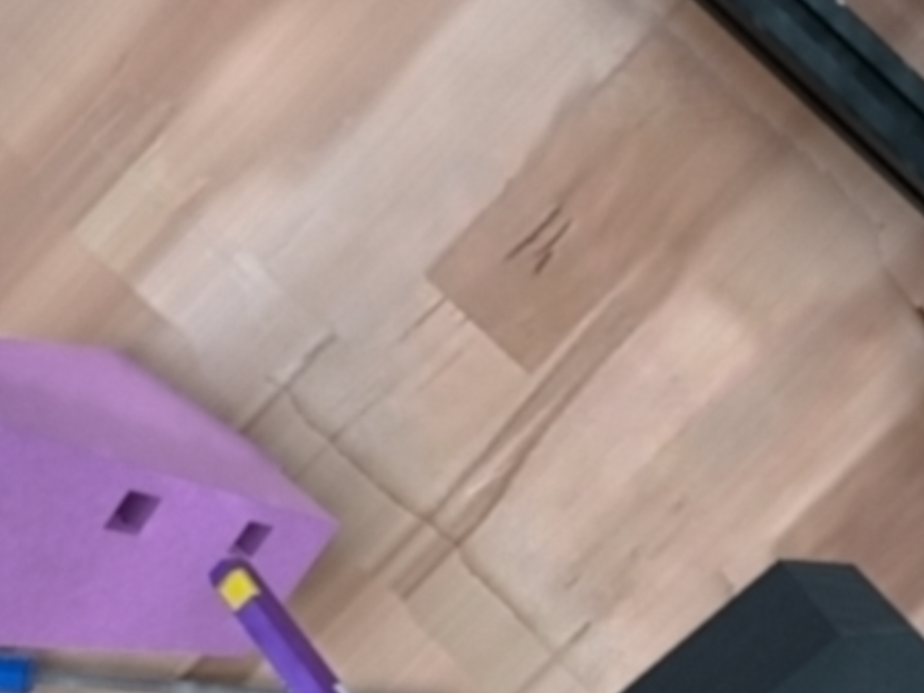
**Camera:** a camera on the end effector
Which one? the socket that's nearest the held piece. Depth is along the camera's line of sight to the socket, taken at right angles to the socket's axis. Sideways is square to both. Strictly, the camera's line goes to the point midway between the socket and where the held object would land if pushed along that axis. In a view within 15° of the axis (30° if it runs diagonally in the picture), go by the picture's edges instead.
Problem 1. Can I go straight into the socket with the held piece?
No. Swing the held piece's rear end 9 degrees up in the image and 10 degrees closer to the camera, pivoting on its leading end. Roll it 9 degrees clockwise, as seen from its rear end. Move the held piece 5 mm down in the image and 4 mm farther from the camera. Then guide it straight in.

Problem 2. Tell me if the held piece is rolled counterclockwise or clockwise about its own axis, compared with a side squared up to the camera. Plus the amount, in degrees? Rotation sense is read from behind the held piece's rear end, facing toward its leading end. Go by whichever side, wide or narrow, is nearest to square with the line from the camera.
Counterclockwise, 30 degrees
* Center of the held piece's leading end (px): x=223, y=564
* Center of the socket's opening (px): x=133, y=513
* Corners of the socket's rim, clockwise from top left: x=129, y=489, x=164, y=498, x=137, y=535, x=101, y=528
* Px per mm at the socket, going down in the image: 4.7
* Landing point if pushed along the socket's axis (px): x=143, y=488
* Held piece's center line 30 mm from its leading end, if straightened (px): x=324, y=659
